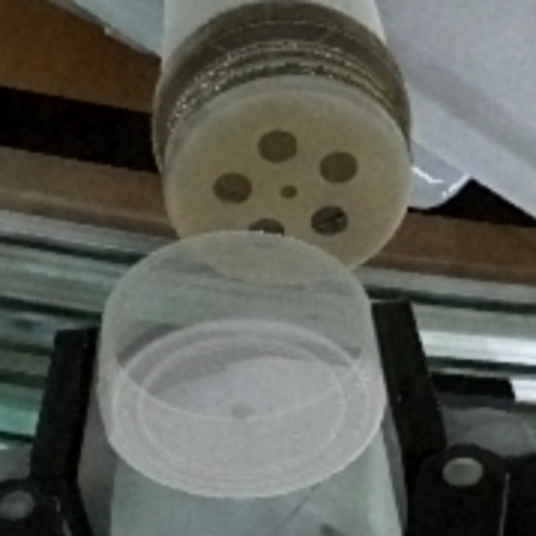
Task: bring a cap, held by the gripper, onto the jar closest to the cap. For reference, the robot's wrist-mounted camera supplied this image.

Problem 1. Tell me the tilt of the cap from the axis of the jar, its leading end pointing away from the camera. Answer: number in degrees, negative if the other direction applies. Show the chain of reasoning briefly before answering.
If it were straight, the cap would be seen about 42° from end-on
It's seen about 45° from end-on
Its rear end leans 45 - 42 = 3° farther from the camera, so its leading end points closer to the camera
Answer: -3

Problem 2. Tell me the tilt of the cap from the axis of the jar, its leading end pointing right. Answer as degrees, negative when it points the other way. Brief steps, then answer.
Leading end at x=238, y=332
10 mm back along its center line: x=239, y=377
If it were straight, that would be at x=240, y=375
The difference has a component of 0.8 px left
At about 6.46 px/mm, that's 0.8 / 6.46 = 0.1 mm
Its rear end leans asin(0.1 / 10) = 1° that way, so its leading end points right
Answer: 1

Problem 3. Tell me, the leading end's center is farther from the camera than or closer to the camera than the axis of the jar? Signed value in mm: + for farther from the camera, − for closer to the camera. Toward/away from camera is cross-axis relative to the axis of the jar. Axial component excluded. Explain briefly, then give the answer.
Leading end at x=238, y=332, jar at x=289, y=193
Gap along the axis ≈ 8.0 mm
Pushed straight on, it lands at x=236, y=301
Its miss has a component of 103.1 px farther from the camera
Scale that way ≈ 4.81 px/mm
Offset = 103.1 / 4.81 = 21.4 mm
Answer: 21.4
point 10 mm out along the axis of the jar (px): x=294, y=231
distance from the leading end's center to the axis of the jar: 23.7 mm
